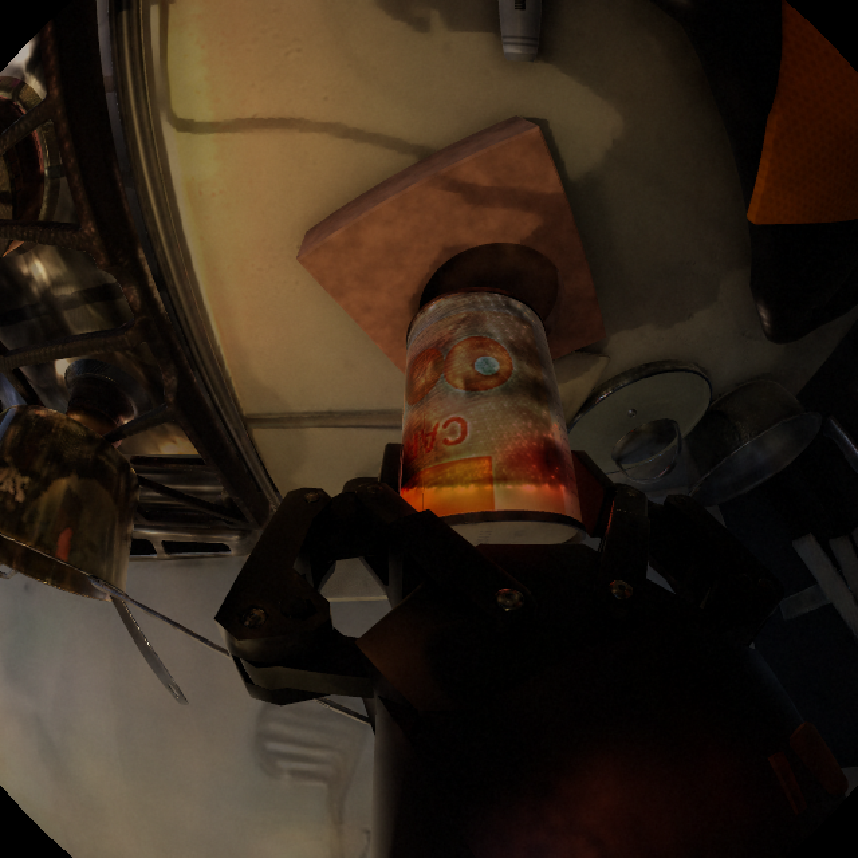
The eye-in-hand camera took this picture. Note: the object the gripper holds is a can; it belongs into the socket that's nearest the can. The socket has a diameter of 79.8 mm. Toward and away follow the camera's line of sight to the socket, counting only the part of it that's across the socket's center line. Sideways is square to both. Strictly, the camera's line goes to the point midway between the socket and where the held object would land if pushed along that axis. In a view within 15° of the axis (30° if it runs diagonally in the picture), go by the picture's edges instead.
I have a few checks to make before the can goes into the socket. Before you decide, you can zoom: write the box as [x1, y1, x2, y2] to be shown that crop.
[180, 90, 710, 620]
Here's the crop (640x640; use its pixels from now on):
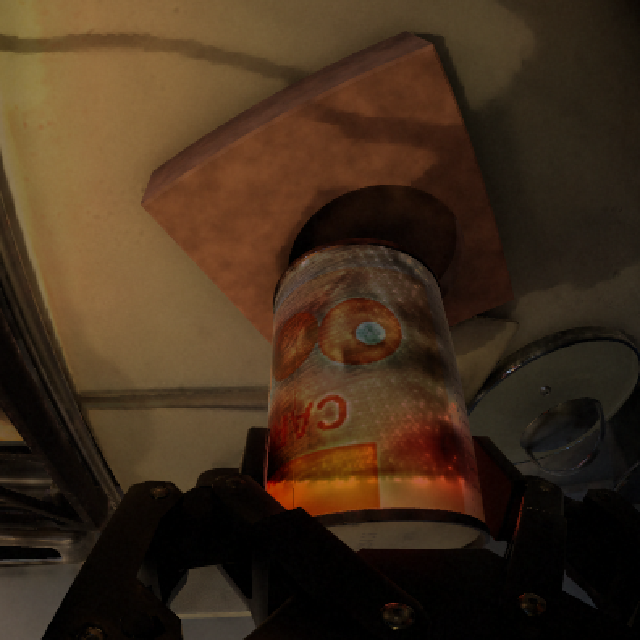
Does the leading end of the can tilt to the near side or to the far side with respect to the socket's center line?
Near side
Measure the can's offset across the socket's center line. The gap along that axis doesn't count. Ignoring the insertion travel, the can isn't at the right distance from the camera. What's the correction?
Bring it closer to the camera.
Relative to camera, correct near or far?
Near
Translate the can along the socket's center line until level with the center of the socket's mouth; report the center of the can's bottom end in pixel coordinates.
x=354, y=292
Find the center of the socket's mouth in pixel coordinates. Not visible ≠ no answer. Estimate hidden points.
x=379, y=265
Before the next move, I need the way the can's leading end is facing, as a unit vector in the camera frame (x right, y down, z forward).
[0.01, -0.85, 0.52]
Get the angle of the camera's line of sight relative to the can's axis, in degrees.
46.0 degrees
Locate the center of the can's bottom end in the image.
x=357, y=304
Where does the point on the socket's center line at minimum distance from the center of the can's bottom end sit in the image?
x=383, y=277
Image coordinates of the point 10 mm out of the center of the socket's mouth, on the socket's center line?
x=384, y=279
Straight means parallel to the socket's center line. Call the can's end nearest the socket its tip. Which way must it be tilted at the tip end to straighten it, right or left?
left
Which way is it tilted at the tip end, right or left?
right
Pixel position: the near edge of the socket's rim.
x=354, y=189
